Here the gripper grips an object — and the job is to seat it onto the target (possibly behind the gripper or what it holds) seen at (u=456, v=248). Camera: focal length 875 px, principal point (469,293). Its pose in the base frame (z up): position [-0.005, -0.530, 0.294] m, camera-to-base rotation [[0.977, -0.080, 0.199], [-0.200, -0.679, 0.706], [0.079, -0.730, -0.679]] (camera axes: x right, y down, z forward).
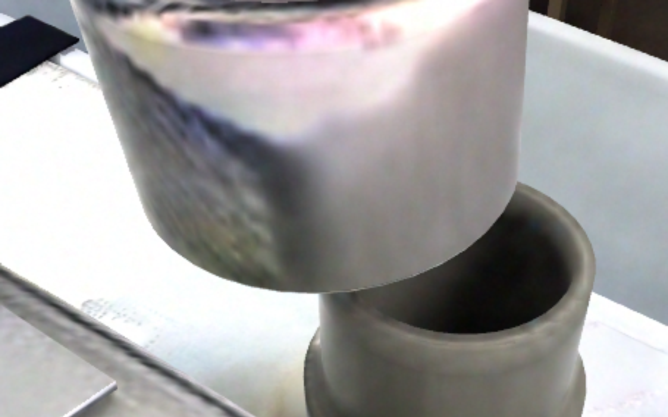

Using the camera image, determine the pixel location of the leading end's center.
(332,161)
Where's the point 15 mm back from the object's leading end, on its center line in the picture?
(322,85)
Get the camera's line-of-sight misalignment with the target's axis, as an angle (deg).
50
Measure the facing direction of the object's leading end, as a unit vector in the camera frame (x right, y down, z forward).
[-0.01, 0.69, 0.72]
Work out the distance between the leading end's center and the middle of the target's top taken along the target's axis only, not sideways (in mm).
21
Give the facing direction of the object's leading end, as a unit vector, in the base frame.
[0.08, 0.04, -1.00]
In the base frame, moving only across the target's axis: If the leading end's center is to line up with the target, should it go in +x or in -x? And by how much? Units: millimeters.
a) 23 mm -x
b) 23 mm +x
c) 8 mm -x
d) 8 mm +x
b
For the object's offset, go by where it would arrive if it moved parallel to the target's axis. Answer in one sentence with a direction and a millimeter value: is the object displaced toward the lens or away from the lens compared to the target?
It is displaced 3 mm toward the lens.
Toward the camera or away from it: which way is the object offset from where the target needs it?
Toward
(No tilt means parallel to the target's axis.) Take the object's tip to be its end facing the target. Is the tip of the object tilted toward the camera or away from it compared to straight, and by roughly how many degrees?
Away from the camera, 3°
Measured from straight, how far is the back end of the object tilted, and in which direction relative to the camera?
3°, toward the camera
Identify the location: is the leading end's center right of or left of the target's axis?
left
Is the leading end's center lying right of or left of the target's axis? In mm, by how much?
23 mm left
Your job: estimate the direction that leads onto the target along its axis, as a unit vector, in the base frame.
[0.00, 0.00, -1.00]
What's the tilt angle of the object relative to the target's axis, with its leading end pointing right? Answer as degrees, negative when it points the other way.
+4
